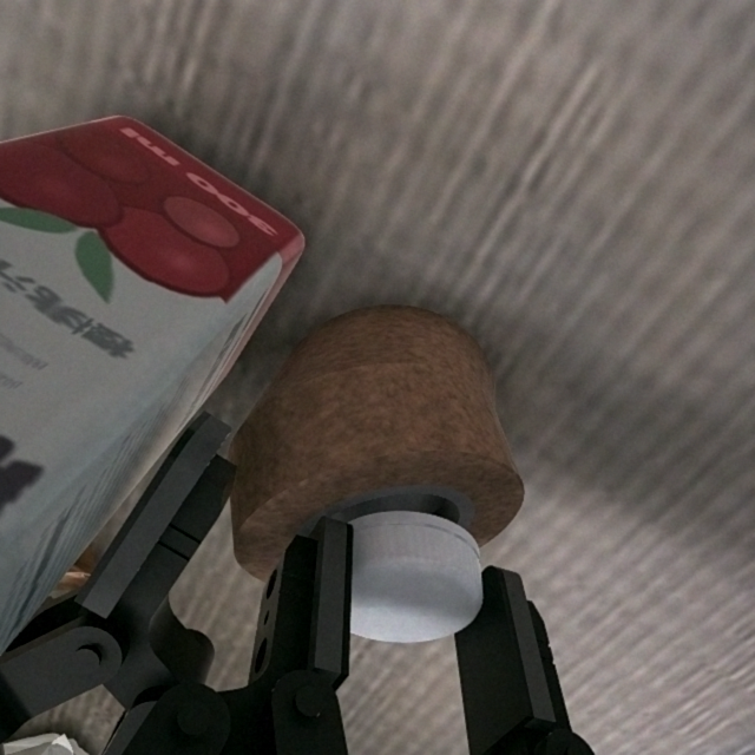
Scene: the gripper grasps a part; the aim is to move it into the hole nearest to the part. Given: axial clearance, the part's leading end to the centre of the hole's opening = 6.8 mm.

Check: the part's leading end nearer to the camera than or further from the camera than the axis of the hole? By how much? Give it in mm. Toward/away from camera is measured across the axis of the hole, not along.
0.8 mm nearer
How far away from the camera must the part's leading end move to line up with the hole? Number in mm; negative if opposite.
0.8
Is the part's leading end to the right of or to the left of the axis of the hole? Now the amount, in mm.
2.9 mm right
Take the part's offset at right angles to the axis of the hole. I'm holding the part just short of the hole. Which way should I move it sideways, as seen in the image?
Left.
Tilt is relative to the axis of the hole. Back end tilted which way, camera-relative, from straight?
Toward the camera.
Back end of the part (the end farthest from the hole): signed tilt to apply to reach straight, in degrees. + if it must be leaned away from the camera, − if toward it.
11°
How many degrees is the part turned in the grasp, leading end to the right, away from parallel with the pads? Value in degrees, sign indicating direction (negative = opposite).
0
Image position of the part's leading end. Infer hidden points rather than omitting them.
[400, 554]
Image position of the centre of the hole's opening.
[383, 533]
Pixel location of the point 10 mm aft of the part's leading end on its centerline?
[400, 592]
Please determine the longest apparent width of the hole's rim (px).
158
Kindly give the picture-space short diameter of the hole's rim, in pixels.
65
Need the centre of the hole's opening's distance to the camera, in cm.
16.9 cm
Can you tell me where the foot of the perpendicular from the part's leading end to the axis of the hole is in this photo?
[389, 558]
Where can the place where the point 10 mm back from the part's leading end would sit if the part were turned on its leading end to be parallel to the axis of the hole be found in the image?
[409, 594]
